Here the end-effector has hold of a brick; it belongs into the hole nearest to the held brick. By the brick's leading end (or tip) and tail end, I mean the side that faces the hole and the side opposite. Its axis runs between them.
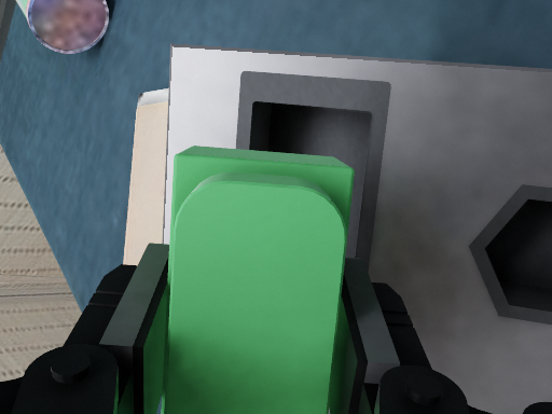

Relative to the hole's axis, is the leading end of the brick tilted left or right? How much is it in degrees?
16° left
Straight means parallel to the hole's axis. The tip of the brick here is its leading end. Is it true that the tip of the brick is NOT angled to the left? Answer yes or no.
no
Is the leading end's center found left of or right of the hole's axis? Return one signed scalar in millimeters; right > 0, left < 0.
-3.8
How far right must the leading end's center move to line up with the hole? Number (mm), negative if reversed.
3.8
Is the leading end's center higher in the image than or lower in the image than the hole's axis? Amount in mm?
9.2 mm lower
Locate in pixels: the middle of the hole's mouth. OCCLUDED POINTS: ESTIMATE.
x=299, y=222
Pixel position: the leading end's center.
x=252, y=291
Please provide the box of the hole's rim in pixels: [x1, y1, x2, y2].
[236, 100, 372, 339]
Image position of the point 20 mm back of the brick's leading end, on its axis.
x=251, y=326
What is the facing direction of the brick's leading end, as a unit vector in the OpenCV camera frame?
[-0.03, -0.18, 0.98]
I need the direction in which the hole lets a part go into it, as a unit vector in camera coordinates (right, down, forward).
[0.25, -0.18, 0.95]
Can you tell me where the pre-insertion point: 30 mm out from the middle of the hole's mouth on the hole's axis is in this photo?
x=273, y=249
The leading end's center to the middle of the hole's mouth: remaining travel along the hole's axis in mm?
33.7 mm
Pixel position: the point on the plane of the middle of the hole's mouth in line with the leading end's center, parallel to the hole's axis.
x=286, y=253
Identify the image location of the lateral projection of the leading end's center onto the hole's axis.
x=268, y=253
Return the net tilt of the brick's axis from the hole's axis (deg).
16
